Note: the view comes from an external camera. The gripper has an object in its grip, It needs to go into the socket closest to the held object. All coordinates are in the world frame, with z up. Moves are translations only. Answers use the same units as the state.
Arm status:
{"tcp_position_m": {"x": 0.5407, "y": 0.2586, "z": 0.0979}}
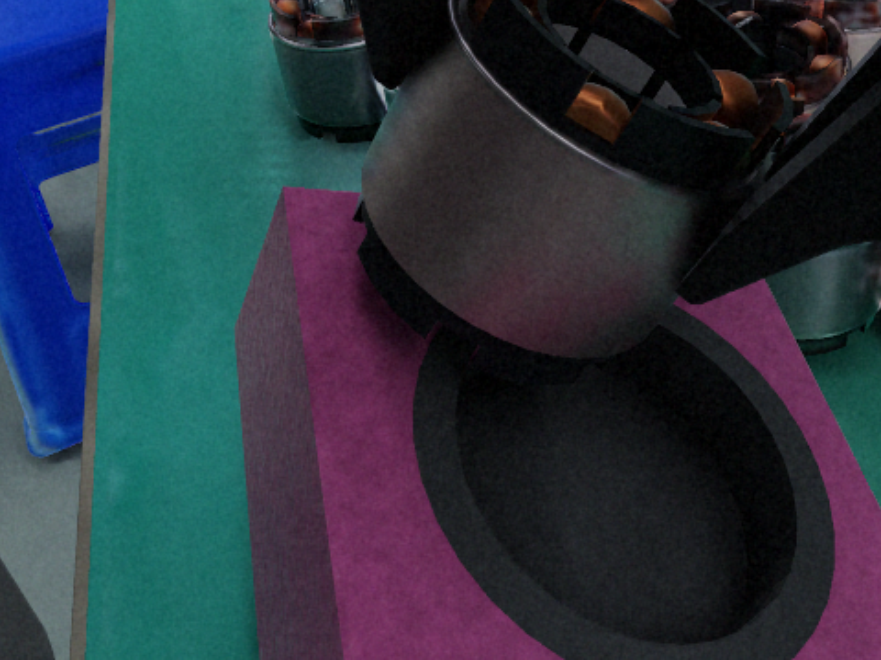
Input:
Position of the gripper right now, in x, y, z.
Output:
{"x": 0.5407, "y": 0.2586, "z": 0.0979}
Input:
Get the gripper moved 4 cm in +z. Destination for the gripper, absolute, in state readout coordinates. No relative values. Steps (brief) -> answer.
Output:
Now at {"x": 0.5407, "y": 0.2586, "z": 0.0979}
Move by {"x": 0.0000, "y": 0.0000, "z": 0.0400}
x: 0.5407 + 0.0000 = 0.5407
y: 0.2586 + 0.0000 = 0.2586
z: 0.0979 + 0.0400 = 0.1379
Final answer: {"x": 0.5407, "y": 0.2586, "z": 0.1379}
